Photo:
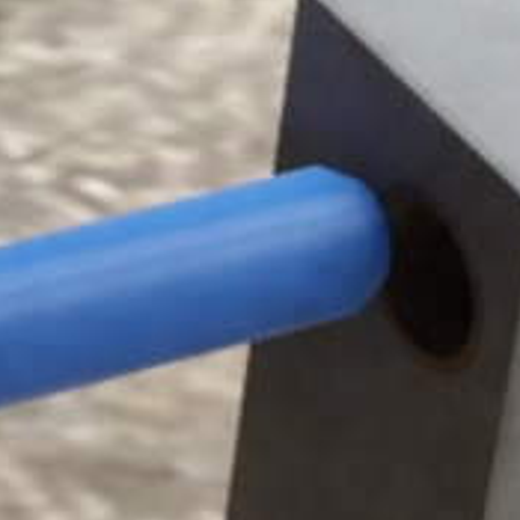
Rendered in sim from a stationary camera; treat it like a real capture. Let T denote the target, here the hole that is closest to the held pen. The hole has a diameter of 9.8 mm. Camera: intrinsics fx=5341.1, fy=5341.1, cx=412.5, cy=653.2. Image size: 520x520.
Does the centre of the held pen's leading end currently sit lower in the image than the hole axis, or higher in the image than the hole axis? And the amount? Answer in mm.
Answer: 4 mm higher

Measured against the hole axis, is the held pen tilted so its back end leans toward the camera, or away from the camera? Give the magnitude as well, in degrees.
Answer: 1° toward

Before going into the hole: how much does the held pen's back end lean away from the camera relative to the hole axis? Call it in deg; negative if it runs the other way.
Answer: -1

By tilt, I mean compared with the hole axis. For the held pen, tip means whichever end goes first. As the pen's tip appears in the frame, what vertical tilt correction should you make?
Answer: Tip tilted up

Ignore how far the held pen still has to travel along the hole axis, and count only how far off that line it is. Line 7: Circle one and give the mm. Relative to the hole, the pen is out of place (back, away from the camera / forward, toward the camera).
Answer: Back, away from the camera, 2 mm
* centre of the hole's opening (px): (424, 279)
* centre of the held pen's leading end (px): (356, 234)
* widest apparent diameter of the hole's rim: 166 px
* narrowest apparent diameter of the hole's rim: 85 px
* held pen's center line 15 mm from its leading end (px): (144, 289)
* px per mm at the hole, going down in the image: 16.8
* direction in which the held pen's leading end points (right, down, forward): [0.82, -0.26, 0.52]
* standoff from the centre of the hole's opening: 2 mm
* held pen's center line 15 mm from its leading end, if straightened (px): (145, 302)
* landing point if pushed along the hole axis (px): (389, 223)
